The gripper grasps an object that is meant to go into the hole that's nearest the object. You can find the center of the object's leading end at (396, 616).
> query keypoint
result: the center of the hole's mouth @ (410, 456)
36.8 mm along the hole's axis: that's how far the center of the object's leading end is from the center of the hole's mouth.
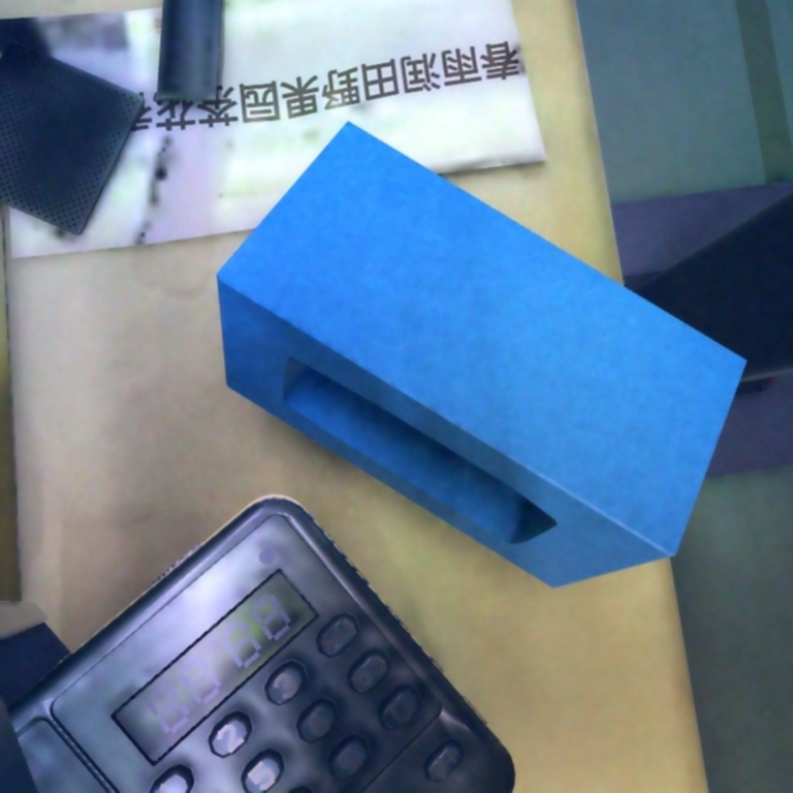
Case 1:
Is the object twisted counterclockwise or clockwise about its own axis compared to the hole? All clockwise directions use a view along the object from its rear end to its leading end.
Clockwise
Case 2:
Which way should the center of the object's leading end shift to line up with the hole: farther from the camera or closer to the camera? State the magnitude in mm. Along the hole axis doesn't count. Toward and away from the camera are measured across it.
Farther, 18 mm
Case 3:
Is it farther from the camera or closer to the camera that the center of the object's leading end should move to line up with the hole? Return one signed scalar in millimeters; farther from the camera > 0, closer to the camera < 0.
+18
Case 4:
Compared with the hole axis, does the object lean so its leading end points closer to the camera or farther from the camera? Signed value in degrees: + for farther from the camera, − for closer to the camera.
-9
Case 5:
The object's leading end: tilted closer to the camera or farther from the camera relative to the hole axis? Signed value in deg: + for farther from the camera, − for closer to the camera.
-9
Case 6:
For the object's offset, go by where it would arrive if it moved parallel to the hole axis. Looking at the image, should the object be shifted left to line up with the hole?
Yes
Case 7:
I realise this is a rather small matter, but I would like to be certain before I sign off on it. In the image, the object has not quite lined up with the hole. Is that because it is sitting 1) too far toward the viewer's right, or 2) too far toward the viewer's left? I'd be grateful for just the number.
1
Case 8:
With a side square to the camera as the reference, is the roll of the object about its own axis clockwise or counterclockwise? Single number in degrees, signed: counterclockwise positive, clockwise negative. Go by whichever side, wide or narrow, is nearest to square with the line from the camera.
-14
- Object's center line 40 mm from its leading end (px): (231, 771)
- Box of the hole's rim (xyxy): [281, 349, 567, 547]
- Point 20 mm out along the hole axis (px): (368, 526)
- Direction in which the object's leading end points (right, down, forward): [0.75, -0.63, 0.22]
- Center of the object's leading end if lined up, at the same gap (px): (329, 591)
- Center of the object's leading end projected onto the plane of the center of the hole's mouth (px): (479, 462)
